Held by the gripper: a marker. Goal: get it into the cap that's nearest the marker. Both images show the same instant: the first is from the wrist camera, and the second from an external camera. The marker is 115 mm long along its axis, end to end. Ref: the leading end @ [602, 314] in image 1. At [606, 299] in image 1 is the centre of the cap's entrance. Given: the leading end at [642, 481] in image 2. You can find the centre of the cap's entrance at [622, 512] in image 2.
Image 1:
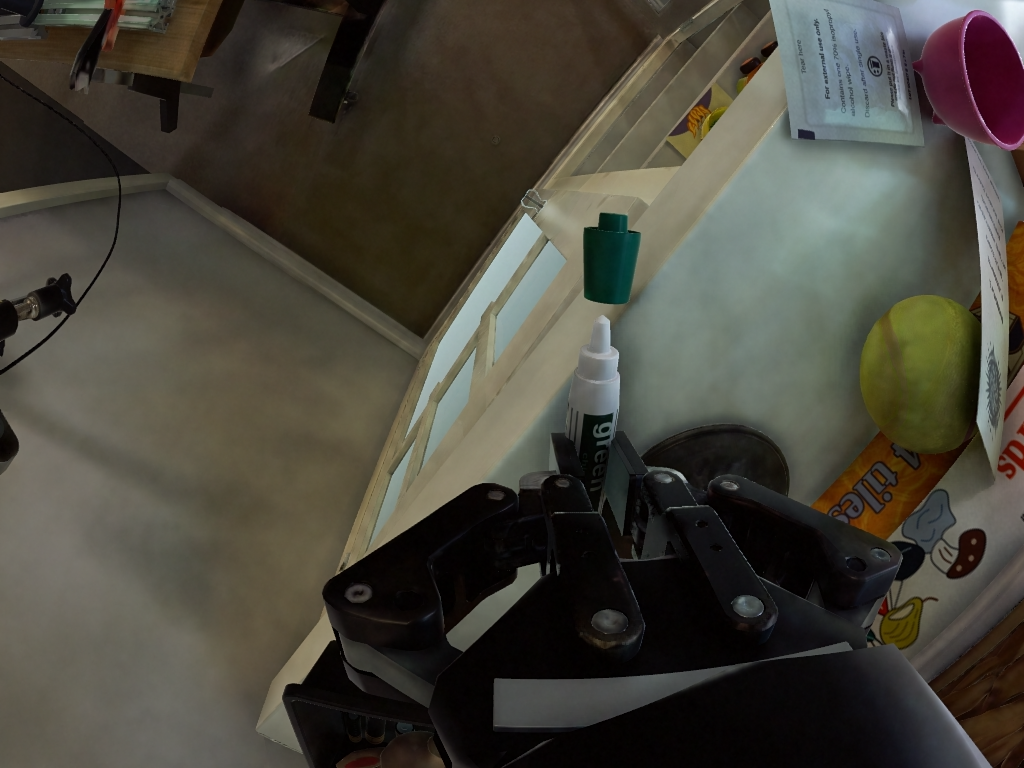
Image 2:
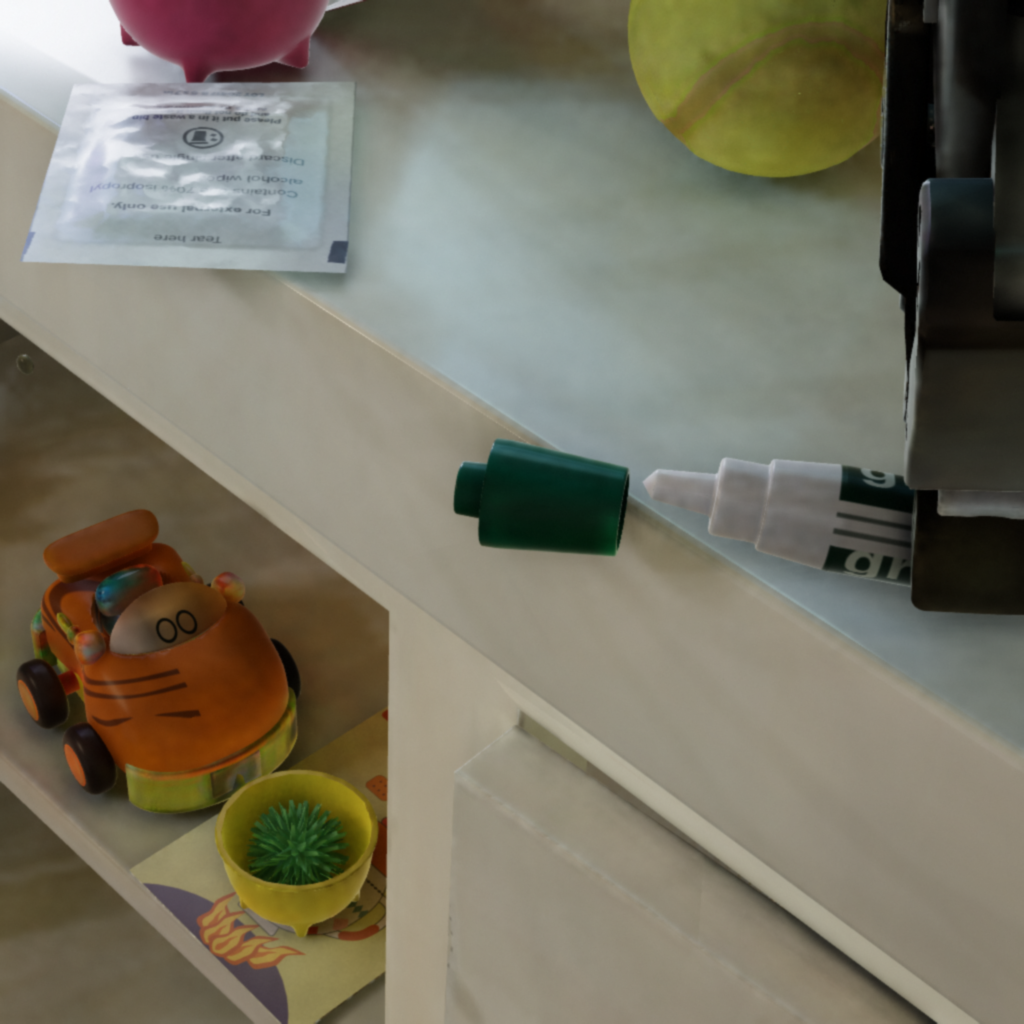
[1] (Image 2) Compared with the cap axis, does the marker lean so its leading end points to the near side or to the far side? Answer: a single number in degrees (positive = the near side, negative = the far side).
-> 4
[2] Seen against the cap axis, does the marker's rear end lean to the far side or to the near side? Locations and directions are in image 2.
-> Far side
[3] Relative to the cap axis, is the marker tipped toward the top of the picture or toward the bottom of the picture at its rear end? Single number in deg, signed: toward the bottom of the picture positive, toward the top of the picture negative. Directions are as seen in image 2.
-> 2
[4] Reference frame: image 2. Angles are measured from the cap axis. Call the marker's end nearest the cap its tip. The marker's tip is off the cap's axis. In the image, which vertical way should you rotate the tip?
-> Down
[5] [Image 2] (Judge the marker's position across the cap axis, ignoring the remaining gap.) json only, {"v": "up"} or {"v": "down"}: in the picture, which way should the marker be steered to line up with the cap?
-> {"v": "down"}
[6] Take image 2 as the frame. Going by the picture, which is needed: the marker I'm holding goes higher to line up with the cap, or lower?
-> lower
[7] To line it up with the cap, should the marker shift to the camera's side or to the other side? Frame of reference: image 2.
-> the other side
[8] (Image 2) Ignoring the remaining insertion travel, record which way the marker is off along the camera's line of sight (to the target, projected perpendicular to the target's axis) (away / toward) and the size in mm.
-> Toward, 8 mm
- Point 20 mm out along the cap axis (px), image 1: [600, 356]
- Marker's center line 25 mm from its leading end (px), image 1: [595, 386]
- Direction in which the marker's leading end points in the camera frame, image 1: [0.02, -0.89, -0.46]
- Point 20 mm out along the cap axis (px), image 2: [741, 530]
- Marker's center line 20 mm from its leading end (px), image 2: [763, 504]
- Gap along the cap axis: 3 mm
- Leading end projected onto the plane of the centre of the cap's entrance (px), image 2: [624, 479]
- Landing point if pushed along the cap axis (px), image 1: [603, 305]
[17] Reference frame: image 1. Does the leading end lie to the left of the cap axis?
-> Yes
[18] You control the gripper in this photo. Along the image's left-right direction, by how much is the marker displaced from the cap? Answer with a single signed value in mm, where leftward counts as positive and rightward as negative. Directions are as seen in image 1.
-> +1 mm
